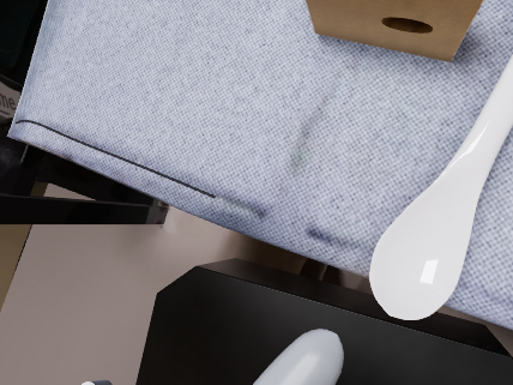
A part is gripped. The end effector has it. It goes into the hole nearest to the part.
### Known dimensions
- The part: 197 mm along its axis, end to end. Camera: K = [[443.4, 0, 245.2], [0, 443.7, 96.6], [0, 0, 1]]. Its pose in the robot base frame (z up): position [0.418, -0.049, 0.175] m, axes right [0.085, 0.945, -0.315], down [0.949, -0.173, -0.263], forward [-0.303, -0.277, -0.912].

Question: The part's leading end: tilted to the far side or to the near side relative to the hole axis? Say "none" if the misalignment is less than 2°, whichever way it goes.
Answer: far side
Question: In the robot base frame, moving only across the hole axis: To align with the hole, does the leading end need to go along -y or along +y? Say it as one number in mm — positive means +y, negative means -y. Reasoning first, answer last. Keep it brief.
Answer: Move right ≈ -4.7 mm, along [0.41, 0.91, -0.08]
Move to the far side ≈ 1.6 mm, along [-0.03, -0.07, -1.00]
y: -4.7 × 0.91 + 1.6 × -0.07 = -4.4 mm
Answer: -4.4
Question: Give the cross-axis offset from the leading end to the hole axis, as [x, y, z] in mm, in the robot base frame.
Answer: [-2.0, -4.4, -1.3]
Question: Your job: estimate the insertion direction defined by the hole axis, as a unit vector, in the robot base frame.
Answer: [-0.91, 0.41, 0.00]
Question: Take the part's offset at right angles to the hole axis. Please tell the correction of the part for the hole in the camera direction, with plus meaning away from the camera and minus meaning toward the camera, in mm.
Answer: +1.6 mm
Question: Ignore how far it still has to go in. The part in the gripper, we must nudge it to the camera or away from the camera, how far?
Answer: Away from the camera, 1.6 mm.
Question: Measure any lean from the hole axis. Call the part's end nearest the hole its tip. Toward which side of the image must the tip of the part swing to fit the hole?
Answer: Left
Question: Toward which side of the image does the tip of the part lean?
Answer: Right
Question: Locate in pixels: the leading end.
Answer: (337, 334)
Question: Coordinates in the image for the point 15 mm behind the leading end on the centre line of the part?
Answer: (303, 375)
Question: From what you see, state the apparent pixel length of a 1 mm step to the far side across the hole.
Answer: 1.2
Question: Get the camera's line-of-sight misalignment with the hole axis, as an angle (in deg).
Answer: 67°
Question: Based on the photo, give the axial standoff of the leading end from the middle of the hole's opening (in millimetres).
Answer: 100.1 mm
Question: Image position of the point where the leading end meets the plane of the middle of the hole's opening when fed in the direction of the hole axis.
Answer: (421, 26)
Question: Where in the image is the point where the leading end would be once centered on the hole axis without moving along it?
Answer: (322, 326)
